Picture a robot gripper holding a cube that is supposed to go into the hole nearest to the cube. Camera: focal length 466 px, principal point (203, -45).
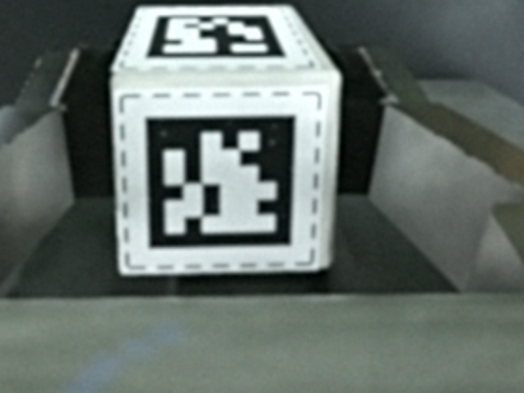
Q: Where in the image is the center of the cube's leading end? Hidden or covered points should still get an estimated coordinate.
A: (219, 200)
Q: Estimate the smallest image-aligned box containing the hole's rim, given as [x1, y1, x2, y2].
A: [162, 202, 391, 348]
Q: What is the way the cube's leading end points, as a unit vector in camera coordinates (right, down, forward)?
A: [0.00, 0.98, 0.18]
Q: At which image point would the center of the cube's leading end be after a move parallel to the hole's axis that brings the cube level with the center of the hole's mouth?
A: (219, 260)
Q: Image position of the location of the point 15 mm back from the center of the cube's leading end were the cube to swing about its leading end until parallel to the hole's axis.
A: (218, 114)
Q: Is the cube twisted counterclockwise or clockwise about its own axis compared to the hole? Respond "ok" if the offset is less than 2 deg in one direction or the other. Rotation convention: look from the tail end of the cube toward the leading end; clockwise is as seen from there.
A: ok
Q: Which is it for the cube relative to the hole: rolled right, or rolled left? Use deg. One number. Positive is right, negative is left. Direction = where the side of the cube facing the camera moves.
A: 1
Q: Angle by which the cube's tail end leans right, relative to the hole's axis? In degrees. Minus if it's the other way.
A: 1
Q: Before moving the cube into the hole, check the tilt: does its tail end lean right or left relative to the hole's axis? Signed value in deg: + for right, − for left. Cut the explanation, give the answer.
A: 1
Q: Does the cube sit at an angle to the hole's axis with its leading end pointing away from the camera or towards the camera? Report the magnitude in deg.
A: 5 deg away
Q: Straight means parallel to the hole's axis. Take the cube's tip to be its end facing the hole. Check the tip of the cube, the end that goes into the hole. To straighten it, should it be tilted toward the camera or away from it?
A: Toward the camera
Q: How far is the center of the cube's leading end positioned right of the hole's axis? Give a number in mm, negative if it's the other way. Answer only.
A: -7.2
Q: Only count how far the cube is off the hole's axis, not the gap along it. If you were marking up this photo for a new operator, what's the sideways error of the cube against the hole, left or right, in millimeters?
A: Left, 7.2 mm
